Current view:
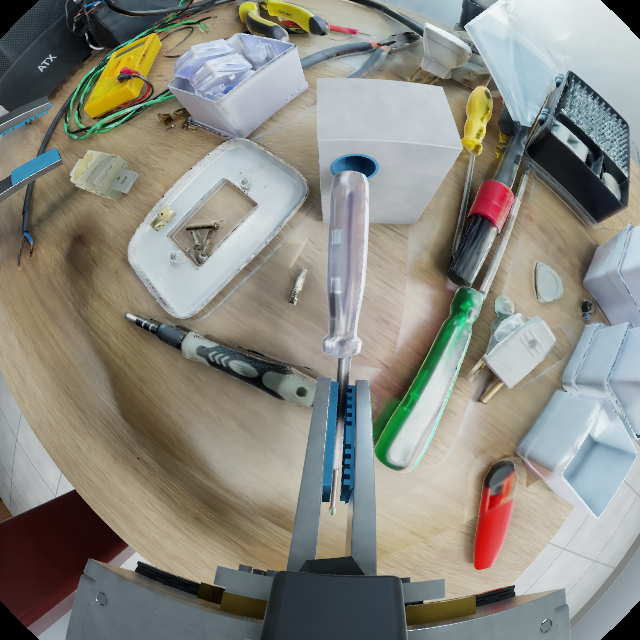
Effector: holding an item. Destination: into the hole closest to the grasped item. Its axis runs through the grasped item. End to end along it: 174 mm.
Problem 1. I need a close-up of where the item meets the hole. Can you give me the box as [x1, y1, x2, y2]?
[270, 120, 460, 310]
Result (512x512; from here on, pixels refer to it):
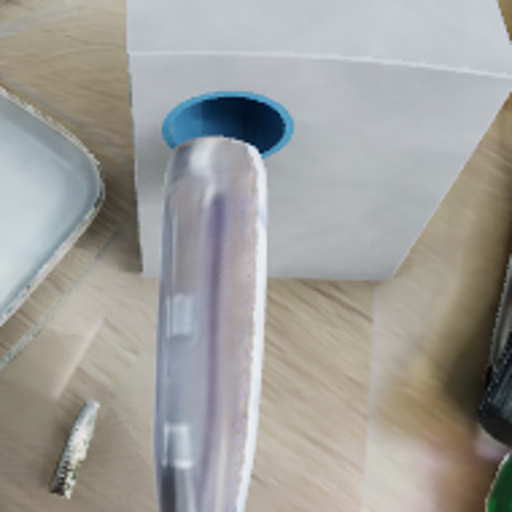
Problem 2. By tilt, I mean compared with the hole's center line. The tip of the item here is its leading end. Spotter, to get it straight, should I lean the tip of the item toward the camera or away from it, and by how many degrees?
Away from the camera, 10°
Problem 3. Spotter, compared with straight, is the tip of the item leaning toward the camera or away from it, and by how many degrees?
Toward the camera, 10°
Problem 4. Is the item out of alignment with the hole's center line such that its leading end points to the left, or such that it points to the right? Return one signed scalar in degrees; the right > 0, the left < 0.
+5
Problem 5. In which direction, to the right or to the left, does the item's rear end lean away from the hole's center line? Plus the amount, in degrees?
5 degrees left
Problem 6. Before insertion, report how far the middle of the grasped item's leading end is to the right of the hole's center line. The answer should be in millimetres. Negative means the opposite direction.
-2.1
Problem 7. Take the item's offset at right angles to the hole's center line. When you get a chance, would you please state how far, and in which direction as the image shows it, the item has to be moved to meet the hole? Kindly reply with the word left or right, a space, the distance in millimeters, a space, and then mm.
right 2.1 mm
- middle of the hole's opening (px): (228, 130)
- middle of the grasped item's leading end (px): (216, 147)
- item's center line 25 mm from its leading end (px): (211, 287)
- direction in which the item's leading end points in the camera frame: [0.05, -0.99, -0.09]
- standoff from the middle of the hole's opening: 3.6 mm
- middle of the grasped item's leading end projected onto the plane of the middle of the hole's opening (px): (215, 131)
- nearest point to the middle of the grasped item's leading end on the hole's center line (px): (229, 147)
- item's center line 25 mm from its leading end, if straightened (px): (224, 278)
